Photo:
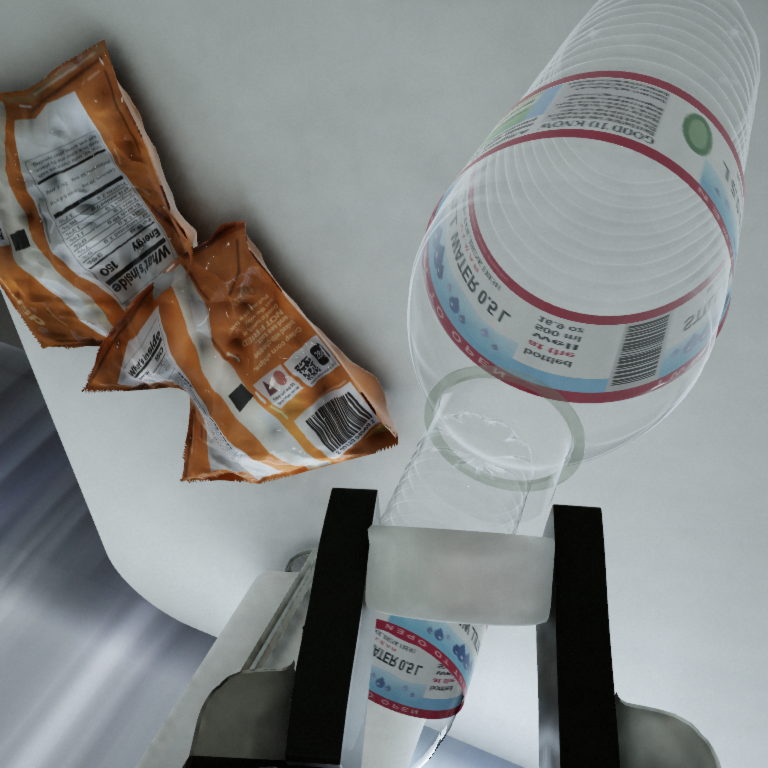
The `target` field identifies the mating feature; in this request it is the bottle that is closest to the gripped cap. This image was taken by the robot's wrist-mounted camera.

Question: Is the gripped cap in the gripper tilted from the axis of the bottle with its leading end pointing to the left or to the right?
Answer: Left
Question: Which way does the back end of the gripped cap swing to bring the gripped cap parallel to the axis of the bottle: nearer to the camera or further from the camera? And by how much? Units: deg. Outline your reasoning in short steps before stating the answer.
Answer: If it were straight, the gripped cap would be seen about 54° from end-on
It's seen about 89° from end-on
Its back end leans 89 - 54 = 35° further from the camera, so its leading end points nearer to the camera
=> Nearer, 35°
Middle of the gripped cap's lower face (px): (459, 532)
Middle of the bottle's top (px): (483, 475)
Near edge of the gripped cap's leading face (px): (485, 531)
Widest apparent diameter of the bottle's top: 142 px
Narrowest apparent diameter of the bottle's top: 91 px
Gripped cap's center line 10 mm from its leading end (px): (456, 602)
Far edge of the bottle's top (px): (467, 515)
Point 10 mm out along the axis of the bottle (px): (464, 522)
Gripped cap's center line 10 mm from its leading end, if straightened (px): (437, 587)
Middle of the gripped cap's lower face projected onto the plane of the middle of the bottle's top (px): (482, 475)
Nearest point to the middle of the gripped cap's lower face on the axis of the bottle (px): (460, 532)
